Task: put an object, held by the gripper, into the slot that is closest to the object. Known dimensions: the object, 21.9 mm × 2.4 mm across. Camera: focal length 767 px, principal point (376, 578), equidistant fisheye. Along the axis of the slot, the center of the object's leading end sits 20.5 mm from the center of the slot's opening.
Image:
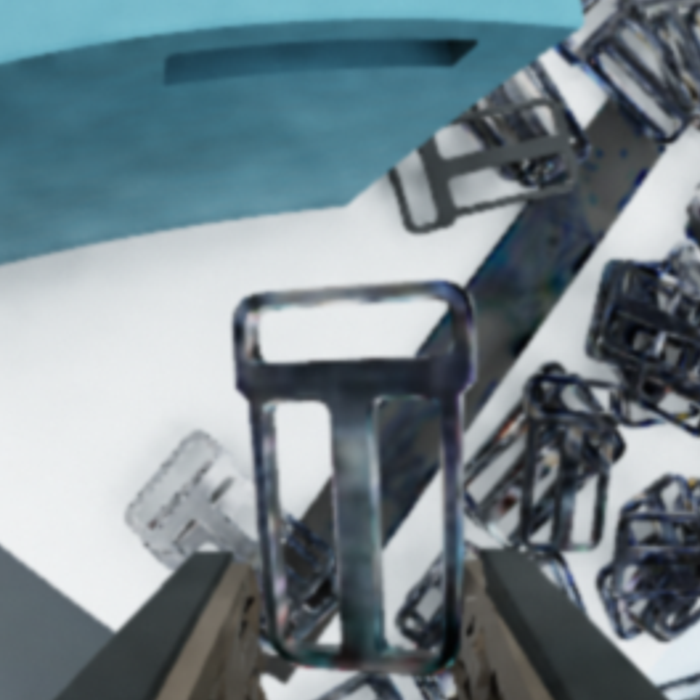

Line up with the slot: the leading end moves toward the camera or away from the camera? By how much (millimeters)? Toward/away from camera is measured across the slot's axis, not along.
toward, 3 mm
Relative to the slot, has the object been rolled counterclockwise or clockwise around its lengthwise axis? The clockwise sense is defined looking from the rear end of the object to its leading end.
counterclockwise
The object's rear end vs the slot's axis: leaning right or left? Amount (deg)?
left, 6°
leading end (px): (347, 285)
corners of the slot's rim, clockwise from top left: (165, 55), (482, 40), (452, 67), (163, 86)
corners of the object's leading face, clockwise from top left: (231, 295), (466, 277), (470, 279), (242, 296)
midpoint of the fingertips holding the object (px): (358, 676)
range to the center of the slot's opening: 7.0 cm
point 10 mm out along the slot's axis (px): (338, 161)
